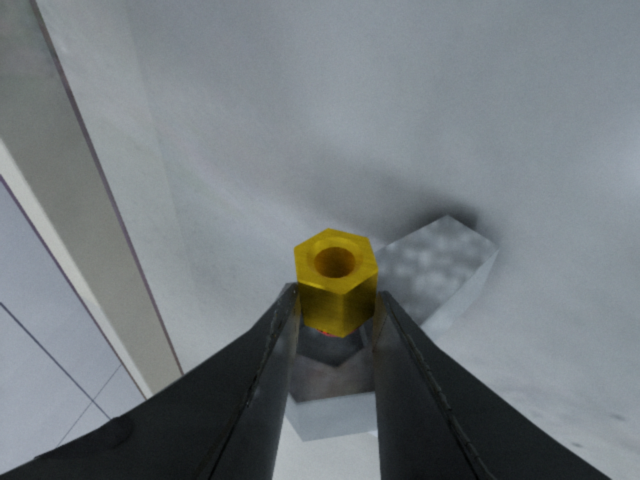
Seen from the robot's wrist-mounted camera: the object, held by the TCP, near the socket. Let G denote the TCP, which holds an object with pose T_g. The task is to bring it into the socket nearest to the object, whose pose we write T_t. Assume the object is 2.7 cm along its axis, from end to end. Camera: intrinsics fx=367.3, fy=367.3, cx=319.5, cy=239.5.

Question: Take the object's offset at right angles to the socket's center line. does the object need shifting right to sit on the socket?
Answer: no
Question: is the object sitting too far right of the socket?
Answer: yes
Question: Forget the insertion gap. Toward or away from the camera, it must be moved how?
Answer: Toward the camera
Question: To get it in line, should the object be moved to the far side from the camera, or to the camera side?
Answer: To the camera side, 1.9 mm.
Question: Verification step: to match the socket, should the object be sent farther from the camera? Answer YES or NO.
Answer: NO
